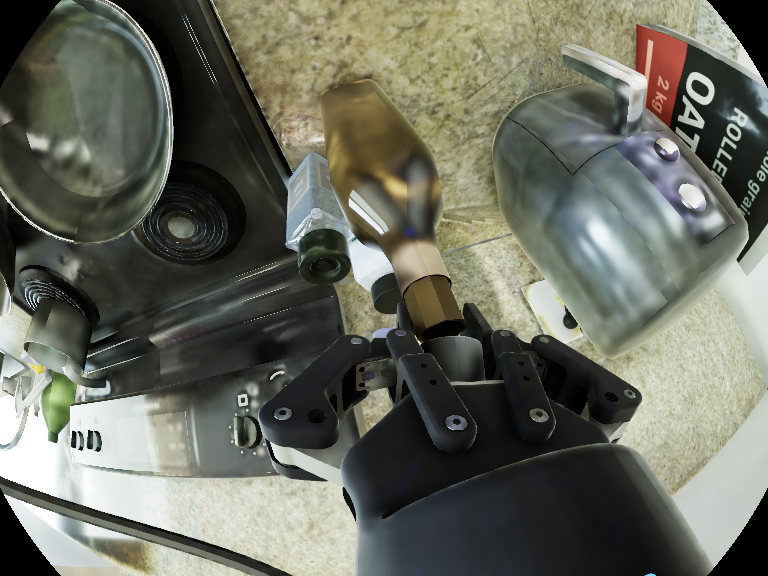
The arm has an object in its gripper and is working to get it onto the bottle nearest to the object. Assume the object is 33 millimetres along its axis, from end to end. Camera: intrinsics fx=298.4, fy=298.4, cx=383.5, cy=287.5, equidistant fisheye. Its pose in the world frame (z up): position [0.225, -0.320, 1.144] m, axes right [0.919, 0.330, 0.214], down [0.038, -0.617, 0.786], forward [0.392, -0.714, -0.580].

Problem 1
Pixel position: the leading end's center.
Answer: (448, 347)

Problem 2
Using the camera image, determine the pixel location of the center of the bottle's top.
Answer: (442, 333)

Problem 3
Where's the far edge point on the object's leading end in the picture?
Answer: (452, 356)

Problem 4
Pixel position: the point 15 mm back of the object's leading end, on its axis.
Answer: (450, 378)

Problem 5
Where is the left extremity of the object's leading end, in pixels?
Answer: (416, 350)

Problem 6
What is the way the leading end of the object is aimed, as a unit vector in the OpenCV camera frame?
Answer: [0.02, -0.86, 0.52]

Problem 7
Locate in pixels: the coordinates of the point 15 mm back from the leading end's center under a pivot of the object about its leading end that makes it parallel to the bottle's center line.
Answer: (459, 376)

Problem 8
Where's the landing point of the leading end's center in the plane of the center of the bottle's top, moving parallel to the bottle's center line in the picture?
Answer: (443, 332)

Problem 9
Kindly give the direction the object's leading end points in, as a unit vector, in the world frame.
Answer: [0.19, 0.17, -0.97]

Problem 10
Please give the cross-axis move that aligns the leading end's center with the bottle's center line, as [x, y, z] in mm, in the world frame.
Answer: [-0.4, -0.3, 0.0]

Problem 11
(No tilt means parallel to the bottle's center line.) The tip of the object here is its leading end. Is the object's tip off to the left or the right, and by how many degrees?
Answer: The right, 14°

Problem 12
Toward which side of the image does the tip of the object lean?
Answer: Right

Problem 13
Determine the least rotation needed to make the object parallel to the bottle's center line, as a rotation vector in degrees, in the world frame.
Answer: [-10, 11, 0]
